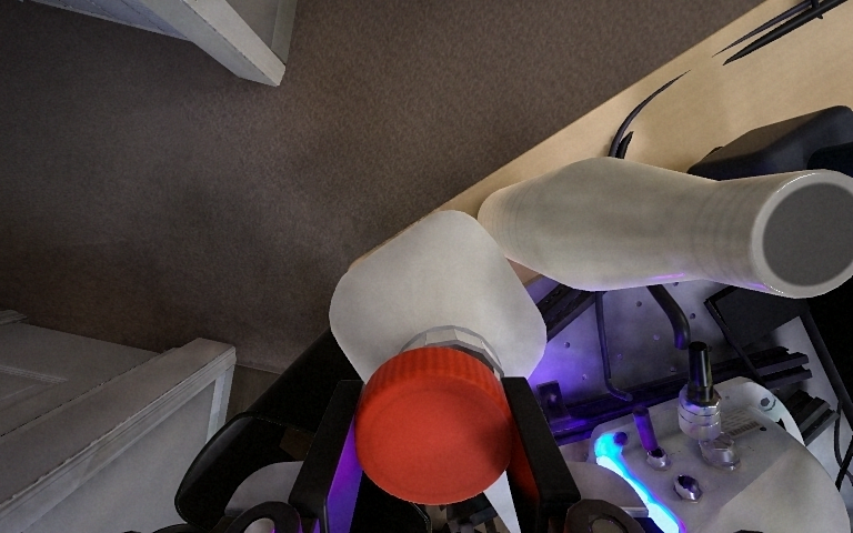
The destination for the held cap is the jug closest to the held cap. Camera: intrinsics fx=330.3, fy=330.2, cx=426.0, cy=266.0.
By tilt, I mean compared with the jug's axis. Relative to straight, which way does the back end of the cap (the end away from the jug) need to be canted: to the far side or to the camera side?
Camera side
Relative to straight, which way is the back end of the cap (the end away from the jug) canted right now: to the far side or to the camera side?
Far side
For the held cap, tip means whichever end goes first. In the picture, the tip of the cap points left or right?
right
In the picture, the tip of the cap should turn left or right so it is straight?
left
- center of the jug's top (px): (450, 395)
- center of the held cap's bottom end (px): (433, 408)
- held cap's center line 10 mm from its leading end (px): (433, 435)
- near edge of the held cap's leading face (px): (425, 344)
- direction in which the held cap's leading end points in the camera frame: [0.01, -0.27, 0.96]
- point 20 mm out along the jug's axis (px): (457, 440)
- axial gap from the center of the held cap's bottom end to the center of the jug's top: 6 mm
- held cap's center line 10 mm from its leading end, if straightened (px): (434, 431)
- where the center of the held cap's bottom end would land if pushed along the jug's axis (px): (432, 397)
